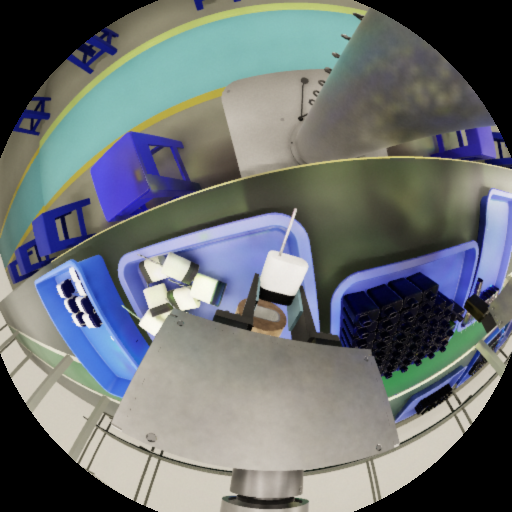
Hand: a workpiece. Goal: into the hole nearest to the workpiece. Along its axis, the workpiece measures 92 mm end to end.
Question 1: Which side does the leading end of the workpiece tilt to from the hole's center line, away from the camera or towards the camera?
Away
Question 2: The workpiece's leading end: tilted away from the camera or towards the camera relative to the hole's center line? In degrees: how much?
6° away
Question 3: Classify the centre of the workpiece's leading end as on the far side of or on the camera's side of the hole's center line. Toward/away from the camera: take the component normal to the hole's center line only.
Camera's side
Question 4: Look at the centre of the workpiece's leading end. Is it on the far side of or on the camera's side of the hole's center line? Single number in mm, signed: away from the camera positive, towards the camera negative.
-18.6
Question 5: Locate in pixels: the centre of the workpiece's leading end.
(273, 297)
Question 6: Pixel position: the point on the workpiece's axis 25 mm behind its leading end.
(281, 277)
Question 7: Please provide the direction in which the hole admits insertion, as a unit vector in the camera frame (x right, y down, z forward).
[-0.30, 0.89, 0.33]
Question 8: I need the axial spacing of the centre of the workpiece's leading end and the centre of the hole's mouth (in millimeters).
36.3
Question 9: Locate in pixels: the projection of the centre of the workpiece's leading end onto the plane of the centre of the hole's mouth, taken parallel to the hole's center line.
(262, 322)
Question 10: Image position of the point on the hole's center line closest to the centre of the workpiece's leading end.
(273, 288)
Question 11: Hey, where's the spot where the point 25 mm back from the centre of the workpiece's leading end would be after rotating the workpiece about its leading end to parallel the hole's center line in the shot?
(282, 276)
